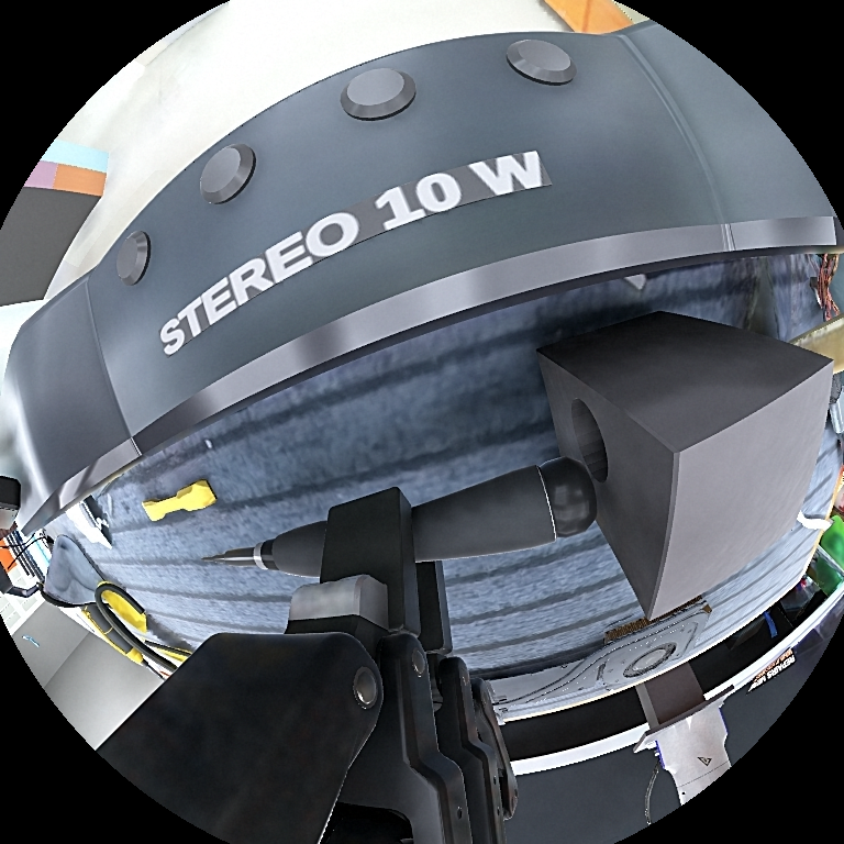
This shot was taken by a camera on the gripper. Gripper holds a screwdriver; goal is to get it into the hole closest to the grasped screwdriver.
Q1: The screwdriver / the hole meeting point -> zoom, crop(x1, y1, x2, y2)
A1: crop(390, 330, 750, 690)
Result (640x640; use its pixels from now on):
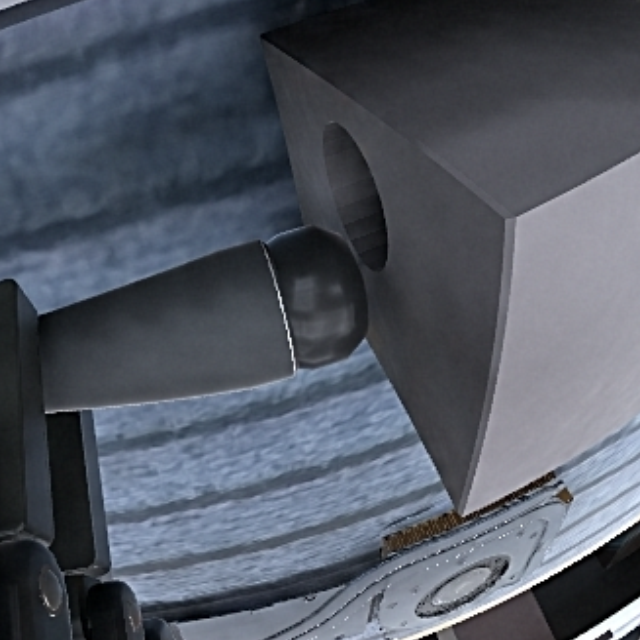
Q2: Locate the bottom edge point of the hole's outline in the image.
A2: (378, 272)
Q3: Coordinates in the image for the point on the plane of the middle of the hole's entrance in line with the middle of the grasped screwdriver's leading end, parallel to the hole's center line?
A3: (379, 274)
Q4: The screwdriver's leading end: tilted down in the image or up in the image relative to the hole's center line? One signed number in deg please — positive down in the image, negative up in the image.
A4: 2.3
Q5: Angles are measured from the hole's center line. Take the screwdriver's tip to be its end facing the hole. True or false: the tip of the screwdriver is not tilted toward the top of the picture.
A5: True
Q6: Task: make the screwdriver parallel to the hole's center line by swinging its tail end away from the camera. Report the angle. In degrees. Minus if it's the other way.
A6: -2.8
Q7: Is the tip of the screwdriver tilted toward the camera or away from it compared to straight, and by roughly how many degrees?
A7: Toward the camera, 2.8°
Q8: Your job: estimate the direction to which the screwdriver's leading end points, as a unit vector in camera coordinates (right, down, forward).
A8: [0.93, -0.29, -0.24]
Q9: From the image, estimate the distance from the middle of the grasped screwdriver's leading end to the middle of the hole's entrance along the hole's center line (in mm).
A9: 3
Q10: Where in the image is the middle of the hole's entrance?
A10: (353, 197)
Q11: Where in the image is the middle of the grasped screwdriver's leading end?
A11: (360, 281)
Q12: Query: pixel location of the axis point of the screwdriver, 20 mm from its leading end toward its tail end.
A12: (232, 320)
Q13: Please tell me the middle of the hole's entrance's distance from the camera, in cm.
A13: 8.9 cm
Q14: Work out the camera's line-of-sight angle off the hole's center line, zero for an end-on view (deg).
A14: 73.3
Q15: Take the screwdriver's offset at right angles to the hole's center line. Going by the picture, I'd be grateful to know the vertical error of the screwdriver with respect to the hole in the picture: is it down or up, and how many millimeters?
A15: Down, 12 mm
